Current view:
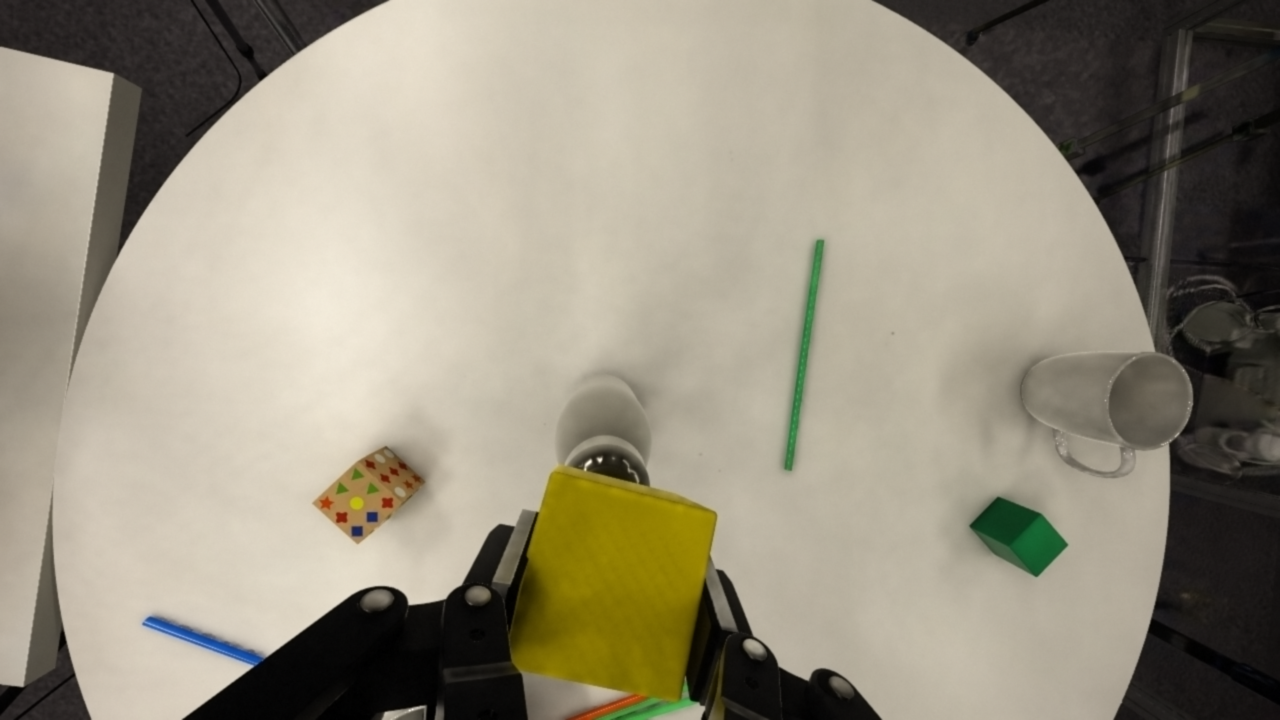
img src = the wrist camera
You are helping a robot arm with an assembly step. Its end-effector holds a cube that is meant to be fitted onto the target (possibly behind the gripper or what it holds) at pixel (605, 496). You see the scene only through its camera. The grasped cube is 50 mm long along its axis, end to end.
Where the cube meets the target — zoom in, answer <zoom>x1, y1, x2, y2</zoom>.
<zoom>450, 410, 760, 720</zoom>
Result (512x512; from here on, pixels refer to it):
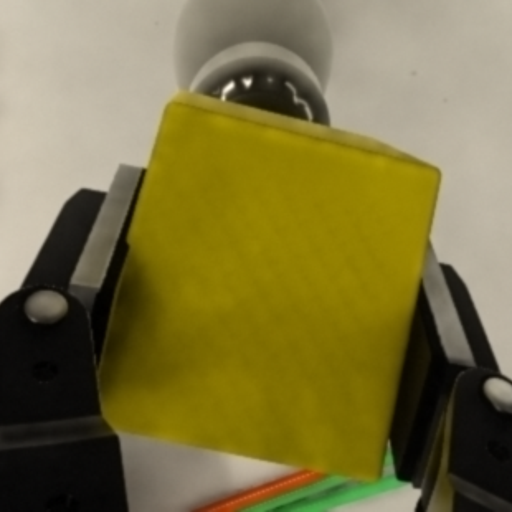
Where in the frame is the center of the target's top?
(256, 143)
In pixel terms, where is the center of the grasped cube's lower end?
(251, 220)
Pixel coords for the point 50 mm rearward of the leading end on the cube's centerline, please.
(271, 287)
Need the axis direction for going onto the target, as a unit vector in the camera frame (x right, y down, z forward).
[-0.09, -0.05, 0.99]
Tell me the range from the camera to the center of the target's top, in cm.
20.3 cm
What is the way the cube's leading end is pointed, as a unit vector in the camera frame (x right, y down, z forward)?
[-0.15, 0.20, 0.97]
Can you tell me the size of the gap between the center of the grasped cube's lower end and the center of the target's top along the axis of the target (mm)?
30 mm
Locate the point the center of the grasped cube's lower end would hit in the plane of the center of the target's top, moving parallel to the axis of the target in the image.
(250, 167)
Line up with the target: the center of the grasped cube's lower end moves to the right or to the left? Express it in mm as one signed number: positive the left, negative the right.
-2
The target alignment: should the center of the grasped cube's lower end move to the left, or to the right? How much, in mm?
right, 2 mm
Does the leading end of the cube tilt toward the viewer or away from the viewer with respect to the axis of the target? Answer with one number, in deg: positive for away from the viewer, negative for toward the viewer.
14
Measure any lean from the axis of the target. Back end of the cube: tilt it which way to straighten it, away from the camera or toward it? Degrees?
Away from the camera, 14°
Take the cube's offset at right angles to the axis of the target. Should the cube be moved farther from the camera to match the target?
No
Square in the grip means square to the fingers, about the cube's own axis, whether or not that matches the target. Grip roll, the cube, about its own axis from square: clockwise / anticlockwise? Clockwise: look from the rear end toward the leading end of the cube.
clockwise
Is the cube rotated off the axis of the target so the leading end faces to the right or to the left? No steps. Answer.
left
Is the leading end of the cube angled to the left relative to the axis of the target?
yes
